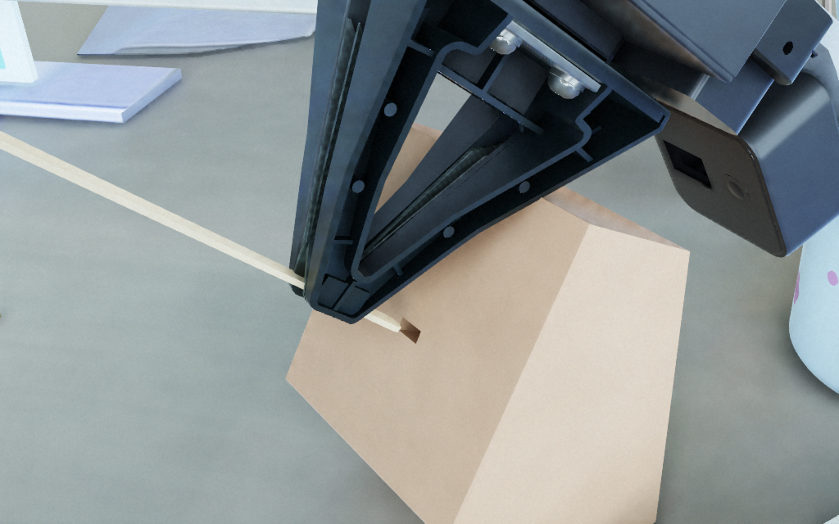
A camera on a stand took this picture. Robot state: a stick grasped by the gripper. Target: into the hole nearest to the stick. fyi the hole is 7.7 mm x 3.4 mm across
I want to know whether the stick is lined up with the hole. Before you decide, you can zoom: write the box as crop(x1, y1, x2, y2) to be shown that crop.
crop(350, 290, 450, 390)
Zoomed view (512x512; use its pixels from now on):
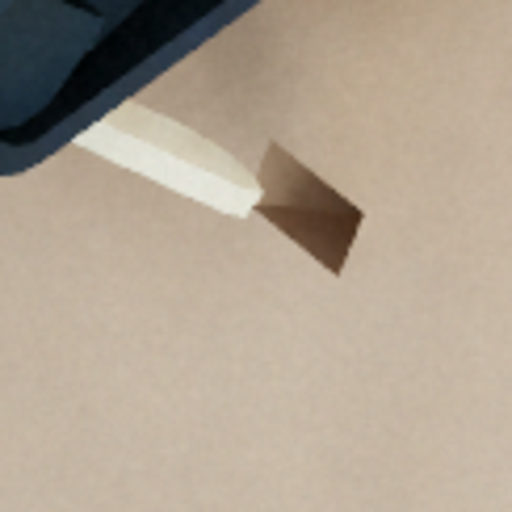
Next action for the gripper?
Tilt the stick's rear end 14 deg toward the bottom of the picture and 3 deg to the near side, pivoting on its leading end. Roll it 4 deg counterclockwise, as seen from its rear end. Move the stick 2.0 mm to the far side. Then push it straight in.
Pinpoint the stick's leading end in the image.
(246, 188)
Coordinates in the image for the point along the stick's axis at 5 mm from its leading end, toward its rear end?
(167, 151)
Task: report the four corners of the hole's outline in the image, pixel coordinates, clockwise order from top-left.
(271, 138), (365, 213), (338, 277), (245, 201)
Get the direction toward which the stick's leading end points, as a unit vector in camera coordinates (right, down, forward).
[0.70, 0.38, 0.60]
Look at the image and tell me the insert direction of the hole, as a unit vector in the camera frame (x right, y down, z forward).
[0.72, 0.14, 0.68]
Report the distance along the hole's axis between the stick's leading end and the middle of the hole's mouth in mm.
5.6 mm
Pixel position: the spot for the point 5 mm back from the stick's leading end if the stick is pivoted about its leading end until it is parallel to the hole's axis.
(164, 178)
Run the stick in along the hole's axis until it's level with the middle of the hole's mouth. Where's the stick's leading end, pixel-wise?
(333, 199)
